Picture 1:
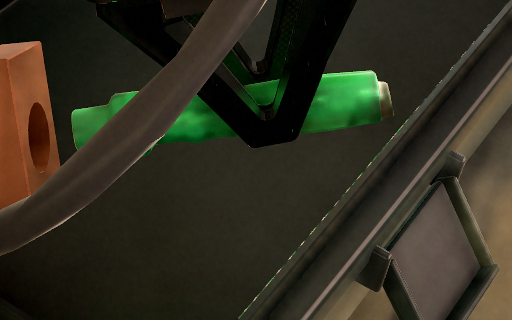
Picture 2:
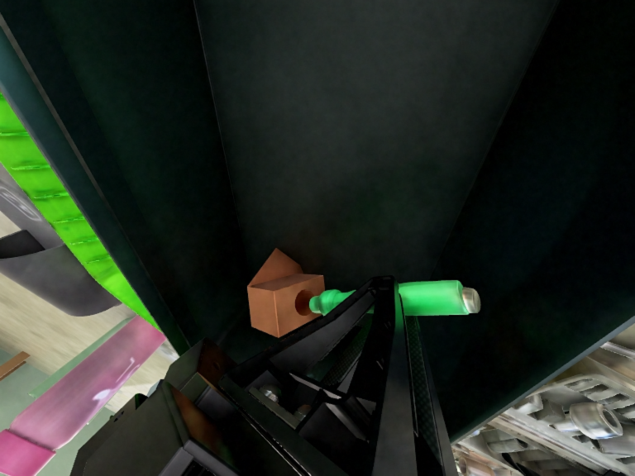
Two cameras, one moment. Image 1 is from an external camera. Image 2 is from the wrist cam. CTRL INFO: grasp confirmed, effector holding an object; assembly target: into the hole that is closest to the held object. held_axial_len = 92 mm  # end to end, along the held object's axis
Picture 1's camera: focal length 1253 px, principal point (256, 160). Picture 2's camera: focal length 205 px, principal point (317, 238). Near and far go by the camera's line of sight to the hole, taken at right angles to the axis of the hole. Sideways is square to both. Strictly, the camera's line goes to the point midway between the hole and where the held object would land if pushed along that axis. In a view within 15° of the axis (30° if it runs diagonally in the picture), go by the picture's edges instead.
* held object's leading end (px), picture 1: (74, 131)
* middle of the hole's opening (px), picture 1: (39, 137)
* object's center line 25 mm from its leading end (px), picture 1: (160, 120)
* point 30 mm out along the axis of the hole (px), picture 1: (139, 129)
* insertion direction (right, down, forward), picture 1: [-0.98, 0.08, 0.16]
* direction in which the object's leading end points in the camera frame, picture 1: [-0.99, 0.13, -0.01]
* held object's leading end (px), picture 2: (315, 304)
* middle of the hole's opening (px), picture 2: (305, 302)
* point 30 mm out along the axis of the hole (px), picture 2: (338, 308)
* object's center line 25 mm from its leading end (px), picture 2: (343, 303)
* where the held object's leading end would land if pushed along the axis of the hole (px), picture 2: (304, 302)
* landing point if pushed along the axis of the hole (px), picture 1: (38, 134)

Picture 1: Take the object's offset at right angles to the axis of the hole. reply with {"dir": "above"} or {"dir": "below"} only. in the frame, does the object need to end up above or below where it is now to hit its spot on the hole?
{"dir": "below"}

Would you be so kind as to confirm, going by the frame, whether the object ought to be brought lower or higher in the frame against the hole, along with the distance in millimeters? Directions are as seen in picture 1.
Lower, 1 mm

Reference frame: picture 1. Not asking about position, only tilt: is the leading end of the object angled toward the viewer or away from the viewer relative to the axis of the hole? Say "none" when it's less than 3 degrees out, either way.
toward

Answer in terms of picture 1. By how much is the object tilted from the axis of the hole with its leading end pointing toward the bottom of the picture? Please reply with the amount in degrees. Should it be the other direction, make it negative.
2
